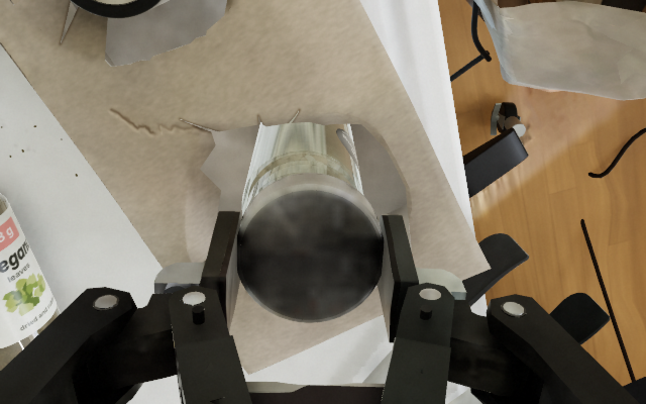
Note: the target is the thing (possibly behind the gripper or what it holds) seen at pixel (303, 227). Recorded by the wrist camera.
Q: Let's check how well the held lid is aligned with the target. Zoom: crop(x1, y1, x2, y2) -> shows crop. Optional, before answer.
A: crop(210, 140, 430, 360)
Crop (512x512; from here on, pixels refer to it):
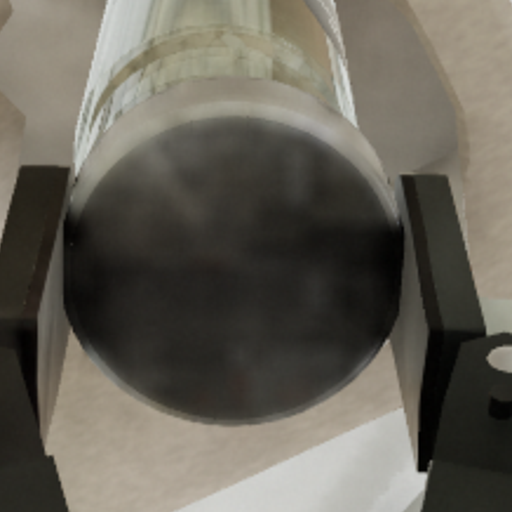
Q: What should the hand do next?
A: Tilt the held lid's back end 7.5° away from the camera, pivoting on its leading end. Shift the held lid 2.2 mm left. Then slide it straight on.
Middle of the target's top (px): (216, 202)
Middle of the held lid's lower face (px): (232, 235)
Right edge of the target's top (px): (354, 204)
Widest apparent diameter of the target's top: 274 px
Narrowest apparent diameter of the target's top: 242 px
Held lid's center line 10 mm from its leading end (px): (233, 264)
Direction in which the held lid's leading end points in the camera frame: [-0.03, -0.31, 0.95]
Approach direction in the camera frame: [-0.02, -0.43, 0.90]
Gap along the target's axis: 10.2 mm
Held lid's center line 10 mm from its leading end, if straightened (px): (232, 273)
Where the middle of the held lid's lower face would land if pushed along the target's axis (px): (232, 200)
